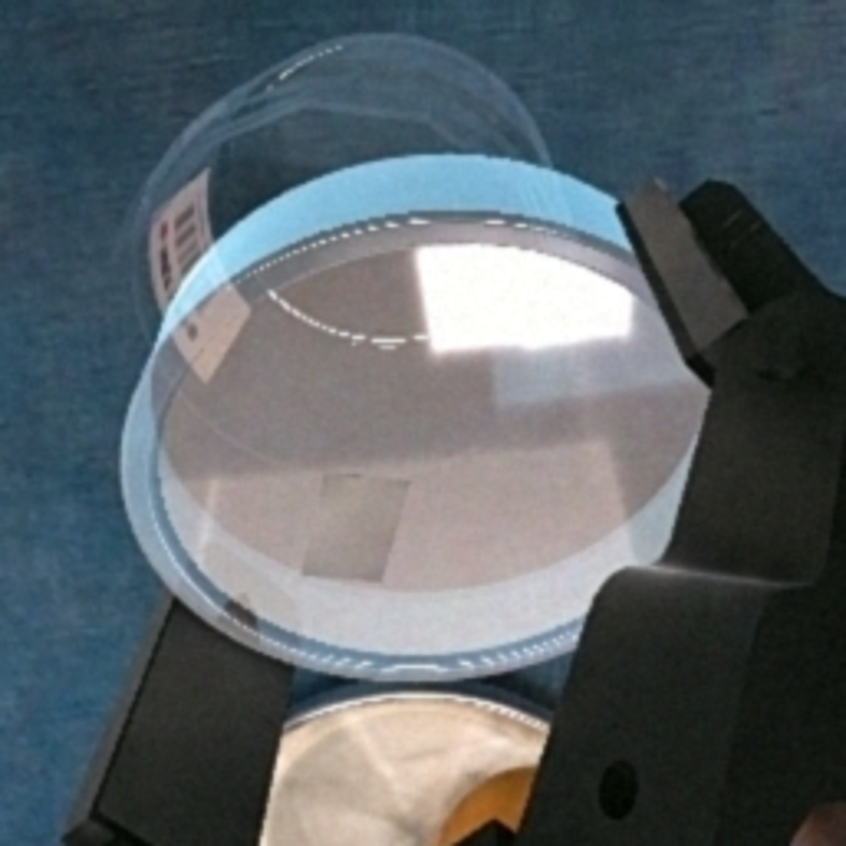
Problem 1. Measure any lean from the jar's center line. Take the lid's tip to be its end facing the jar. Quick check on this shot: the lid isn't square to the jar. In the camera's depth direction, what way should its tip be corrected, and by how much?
Away from the camera, 10.0°
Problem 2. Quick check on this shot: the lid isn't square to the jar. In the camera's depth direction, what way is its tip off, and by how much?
Toward the camera, 10.0°
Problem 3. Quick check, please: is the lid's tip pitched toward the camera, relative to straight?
Yes
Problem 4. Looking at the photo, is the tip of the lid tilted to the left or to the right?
To the left.
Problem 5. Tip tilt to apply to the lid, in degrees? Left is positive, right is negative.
-7.0°
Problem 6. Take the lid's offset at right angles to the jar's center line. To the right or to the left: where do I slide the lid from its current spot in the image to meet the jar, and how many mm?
To the left, 18 mm
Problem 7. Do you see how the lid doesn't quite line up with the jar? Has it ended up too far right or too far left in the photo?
It's ended up too far right.
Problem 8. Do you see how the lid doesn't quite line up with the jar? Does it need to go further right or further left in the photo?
It needs to go further left.
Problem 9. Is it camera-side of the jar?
No.
